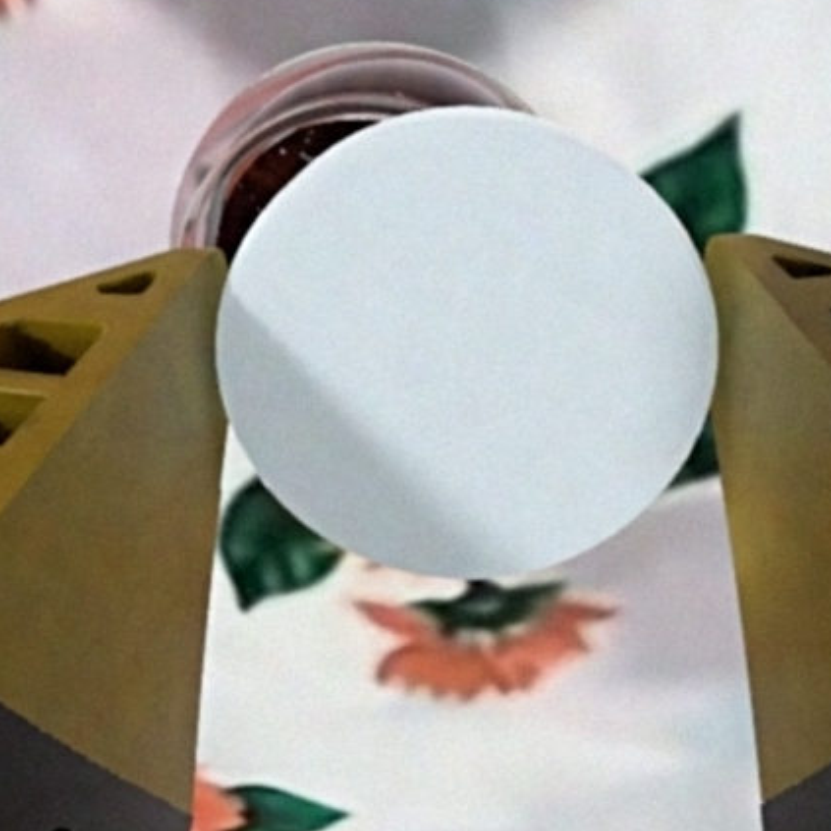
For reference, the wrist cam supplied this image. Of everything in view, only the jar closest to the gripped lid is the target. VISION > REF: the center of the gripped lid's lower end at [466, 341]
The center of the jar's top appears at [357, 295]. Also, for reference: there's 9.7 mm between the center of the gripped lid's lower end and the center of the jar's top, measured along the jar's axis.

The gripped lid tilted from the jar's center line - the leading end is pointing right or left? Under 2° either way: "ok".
ok
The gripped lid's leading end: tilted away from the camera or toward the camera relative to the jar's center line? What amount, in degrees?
away, 1°
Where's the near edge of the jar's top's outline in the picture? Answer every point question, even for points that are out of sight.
[398, 105]
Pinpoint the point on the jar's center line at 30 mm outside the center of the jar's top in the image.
[318, 381]
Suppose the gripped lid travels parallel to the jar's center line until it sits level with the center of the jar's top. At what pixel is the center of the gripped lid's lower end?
[467, 316]
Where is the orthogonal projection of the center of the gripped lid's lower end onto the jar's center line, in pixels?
[347, 318]
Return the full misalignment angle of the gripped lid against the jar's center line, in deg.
1°
